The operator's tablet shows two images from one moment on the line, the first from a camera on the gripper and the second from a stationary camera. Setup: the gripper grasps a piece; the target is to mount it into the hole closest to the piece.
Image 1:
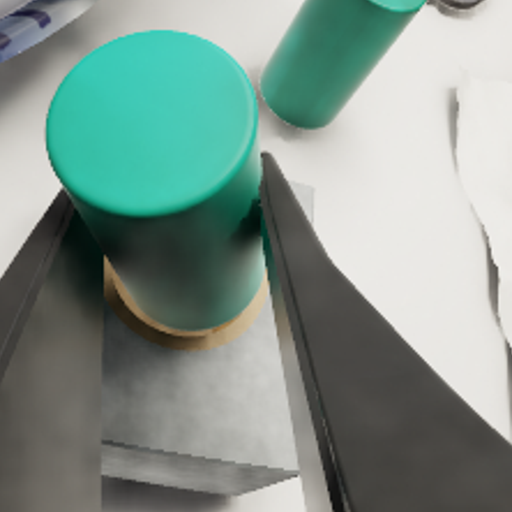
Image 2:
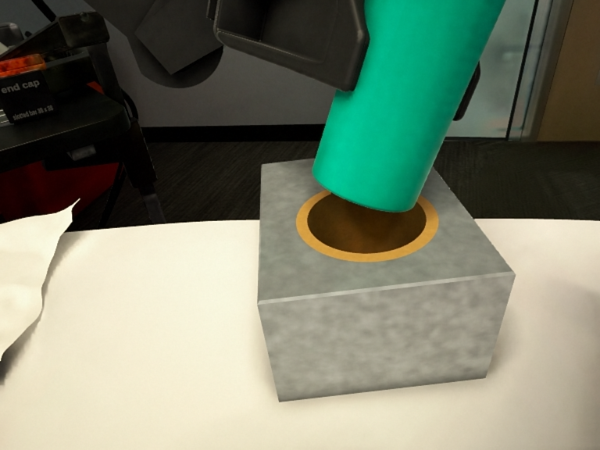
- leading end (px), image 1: (194, 262)
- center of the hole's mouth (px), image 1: (184, 264)
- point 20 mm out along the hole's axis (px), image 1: (212, 224)
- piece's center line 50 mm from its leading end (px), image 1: (157, 149)
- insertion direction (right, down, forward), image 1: [-0.31, 0.48, 0.82]
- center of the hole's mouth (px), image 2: (365, 216)
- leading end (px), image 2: (362, 187)
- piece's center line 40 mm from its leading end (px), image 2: (420, 32)
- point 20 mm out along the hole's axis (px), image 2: (365, 150)
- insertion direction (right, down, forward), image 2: [0.09, 0.82, 0.57]
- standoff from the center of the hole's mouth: 8 mm
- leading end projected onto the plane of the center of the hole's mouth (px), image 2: (362, 211)
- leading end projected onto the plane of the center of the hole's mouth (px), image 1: (184, 276)
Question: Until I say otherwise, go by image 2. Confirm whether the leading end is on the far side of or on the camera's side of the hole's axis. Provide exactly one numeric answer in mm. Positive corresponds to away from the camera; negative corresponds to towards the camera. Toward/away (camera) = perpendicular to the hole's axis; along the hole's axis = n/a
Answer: +3
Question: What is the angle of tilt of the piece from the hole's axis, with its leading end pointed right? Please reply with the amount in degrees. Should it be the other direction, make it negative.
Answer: -20
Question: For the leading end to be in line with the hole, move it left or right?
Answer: right
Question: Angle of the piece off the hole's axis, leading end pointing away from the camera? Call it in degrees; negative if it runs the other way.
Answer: -12
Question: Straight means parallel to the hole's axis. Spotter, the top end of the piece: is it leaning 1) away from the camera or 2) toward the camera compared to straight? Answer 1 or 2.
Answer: 1
